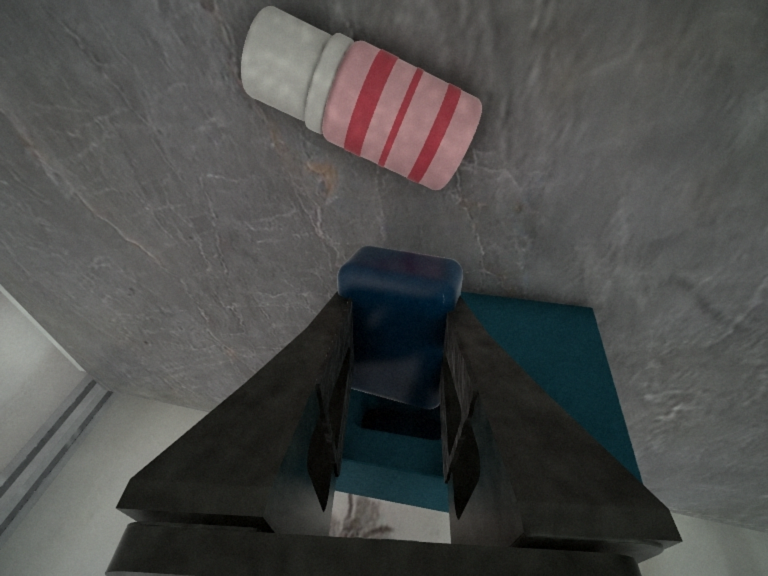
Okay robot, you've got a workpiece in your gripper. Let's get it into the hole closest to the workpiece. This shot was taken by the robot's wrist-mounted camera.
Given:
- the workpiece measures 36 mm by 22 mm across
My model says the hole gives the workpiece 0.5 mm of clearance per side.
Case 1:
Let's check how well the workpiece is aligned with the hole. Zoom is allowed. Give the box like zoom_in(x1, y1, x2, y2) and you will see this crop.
zoom_in(230, 140, 550, 460)
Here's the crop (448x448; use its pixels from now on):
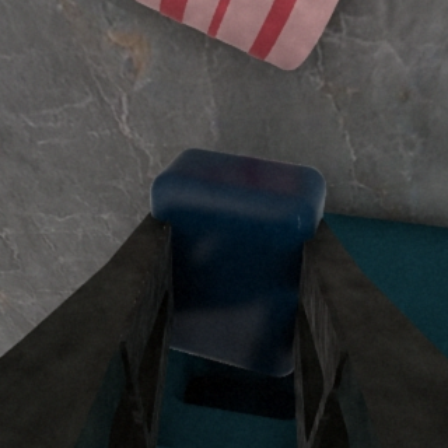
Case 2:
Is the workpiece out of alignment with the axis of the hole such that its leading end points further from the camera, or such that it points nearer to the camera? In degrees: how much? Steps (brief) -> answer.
Leading end at (232, 339)
30 mm back along its center line: (236, 245)
If it were straight, that would be at (236, 267)
The difference has a component of 24.7 px further from the camera
At about 3.4 px/mm, that's 24.7 / 3.4 = 7.3 mm
Its rear end leans asin(7.3 / 30) = 14° that way, so its leading end points nearer to the camera
=> 14° nearer
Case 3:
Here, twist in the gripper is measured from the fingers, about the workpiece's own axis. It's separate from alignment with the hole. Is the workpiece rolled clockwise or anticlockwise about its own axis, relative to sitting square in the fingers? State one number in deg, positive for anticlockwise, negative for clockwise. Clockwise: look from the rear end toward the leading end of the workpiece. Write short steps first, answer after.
Across its leading end, its midline runs from (174, 324) to (295, 356)
Square in the fingers, that would run from (169, 337) to (296, 342)
So it's rolled about 16° clockwise
=> -16
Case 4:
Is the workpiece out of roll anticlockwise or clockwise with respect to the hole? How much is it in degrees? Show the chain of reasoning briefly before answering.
Across its leading end, its midline runs from (174, 324) to (295, 356)
Matched to the hole, that would run from (171, 331) to (296, 348)
So it's rolled about 9° clockwise
=> 9° clockwise
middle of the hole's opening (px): (240, 372)
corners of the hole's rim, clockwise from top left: (185, 328), (308, 347), (303, 423), (167, 400)
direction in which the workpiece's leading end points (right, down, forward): [-0.01, 0.86, 0.51]
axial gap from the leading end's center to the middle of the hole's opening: 17.3 mm
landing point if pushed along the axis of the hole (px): (231, 372)
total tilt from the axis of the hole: 14°
